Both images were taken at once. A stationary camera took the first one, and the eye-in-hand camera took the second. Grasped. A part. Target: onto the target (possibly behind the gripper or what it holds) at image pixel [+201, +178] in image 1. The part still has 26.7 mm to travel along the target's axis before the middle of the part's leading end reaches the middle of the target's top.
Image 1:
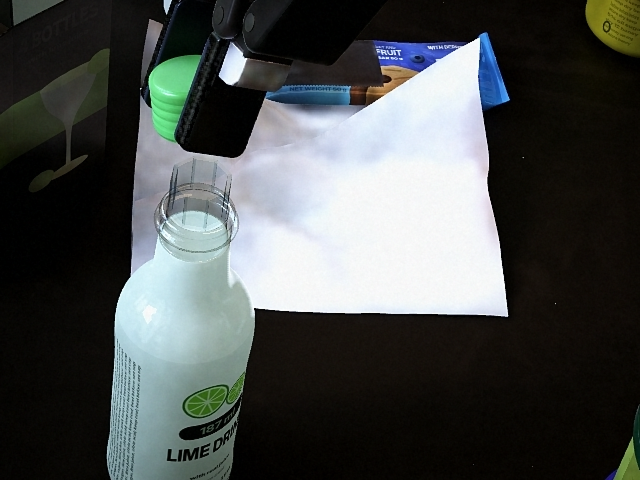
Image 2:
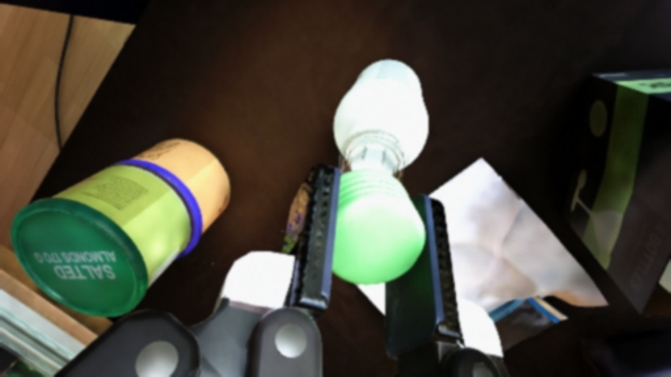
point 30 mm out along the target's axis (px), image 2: (358, 230)
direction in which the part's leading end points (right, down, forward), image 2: [-0.09, -0.45, 0.89]
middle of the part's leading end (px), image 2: (362, 208)
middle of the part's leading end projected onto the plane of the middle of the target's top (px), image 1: (188, 184)
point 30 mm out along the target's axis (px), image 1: (209, 109)
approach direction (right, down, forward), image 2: [0.17, -0.43, 0.88]
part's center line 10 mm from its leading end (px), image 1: (192, 95)
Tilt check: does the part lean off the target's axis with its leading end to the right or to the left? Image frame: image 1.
right
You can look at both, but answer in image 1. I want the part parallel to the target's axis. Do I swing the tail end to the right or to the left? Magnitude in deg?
right, 10°
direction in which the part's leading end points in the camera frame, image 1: [0.05, 0.81, 0.59]
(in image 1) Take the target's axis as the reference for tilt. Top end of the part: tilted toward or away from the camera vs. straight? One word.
away
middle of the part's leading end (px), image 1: (195, 123)
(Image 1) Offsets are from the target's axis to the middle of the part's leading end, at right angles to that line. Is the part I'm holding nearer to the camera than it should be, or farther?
It's nearer than it should be.
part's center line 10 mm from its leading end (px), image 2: (368, 228)
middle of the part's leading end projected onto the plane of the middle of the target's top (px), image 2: (370, 171)
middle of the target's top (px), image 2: (368, 184)
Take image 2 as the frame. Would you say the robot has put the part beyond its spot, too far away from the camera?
No
